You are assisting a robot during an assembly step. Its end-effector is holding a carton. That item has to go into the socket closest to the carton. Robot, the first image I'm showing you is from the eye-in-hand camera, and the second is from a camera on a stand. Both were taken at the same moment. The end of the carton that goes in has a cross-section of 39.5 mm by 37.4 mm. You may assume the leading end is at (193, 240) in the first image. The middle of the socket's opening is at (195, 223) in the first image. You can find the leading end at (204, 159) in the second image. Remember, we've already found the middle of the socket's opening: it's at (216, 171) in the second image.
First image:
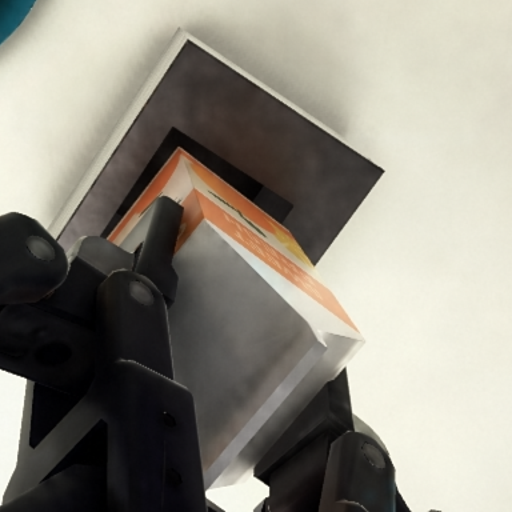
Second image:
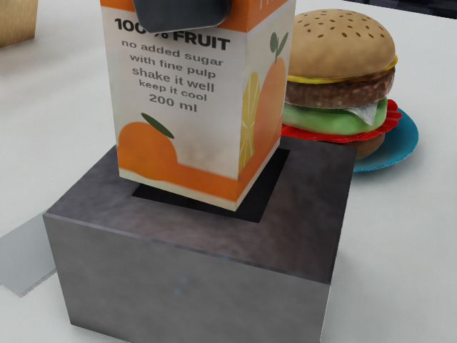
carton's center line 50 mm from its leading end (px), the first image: (213, 304)
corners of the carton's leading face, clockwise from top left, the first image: (178, 146), (289, 230), (207, 331), (96, 251)
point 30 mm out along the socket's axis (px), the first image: (203, 259)
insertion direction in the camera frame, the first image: [-0.03, -0.26, 0.97]
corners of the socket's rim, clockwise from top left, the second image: (184, 131), (290, 150), (259, 223), (130, 195)
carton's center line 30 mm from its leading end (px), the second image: (207, 69)
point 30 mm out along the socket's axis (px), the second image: (216, 83)
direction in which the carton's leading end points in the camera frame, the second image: [-0.05, 0.82, 0.57]
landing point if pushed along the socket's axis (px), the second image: (204, 171)
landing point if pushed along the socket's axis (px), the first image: (192, 236)
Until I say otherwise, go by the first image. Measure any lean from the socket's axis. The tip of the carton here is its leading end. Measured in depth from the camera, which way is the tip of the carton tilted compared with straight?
Away from the camera
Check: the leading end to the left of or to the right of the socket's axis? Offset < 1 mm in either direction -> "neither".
left
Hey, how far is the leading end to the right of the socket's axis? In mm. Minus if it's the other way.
-1.6
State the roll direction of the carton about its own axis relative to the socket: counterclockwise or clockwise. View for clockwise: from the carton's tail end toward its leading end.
clockwise
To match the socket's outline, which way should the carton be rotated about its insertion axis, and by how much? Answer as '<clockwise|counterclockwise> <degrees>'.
counterclockwise 5
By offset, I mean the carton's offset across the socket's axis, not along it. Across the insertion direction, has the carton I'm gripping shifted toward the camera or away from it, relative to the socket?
It has shifted away from the camera.
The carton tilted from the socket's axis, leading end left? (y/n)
yes
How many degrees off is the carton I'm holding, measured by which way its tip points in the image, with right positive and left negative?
-2°
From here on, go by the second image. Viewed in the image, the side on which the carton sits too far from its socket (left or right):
Left
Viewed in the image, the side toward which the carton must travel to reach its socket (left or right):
Right
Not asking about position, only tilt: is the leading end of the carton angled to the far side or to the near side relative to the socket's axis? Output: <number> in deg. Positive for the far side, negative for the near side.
1
